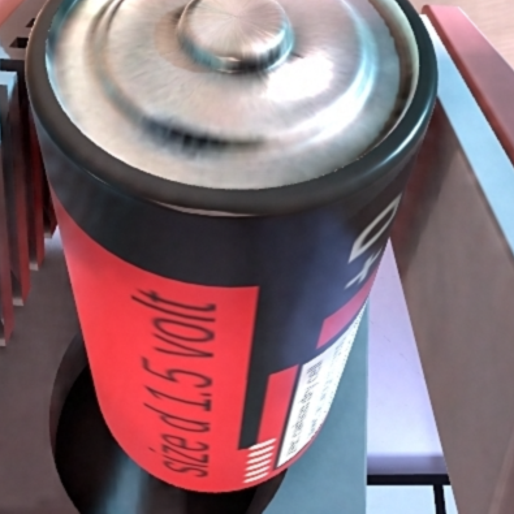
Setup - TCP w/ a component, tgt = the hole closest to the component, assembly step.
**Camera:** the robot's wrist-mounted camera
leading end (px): (216, 353)
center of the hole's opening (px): (177, 401)
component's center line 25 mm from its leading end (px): (221, 253)

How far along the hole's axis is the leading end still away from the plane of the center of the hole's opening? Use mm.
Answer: Can't tell exactly when looking along the axis: roughly 2 to 14 mm. A side view would settle it.
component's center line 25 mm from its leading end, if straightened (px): (249, 285)
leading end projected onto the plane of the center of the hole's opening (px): (211, 362)

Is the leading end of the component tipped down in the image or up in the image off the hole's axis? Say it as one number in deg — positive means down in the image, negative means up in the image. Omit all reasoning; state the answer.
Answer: 8

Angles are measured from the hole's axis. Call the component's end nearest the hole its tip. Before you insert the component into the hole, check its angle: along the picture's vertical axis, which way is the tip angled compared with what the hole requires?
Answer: Down

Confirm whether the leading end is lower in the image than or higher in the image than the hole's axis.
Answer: higher

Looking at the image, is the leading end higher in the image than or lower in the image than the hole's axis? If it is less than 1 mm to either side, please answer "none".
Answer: higher

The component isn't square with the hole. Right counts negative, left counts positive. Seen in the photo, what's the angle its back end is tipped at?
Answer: 7°
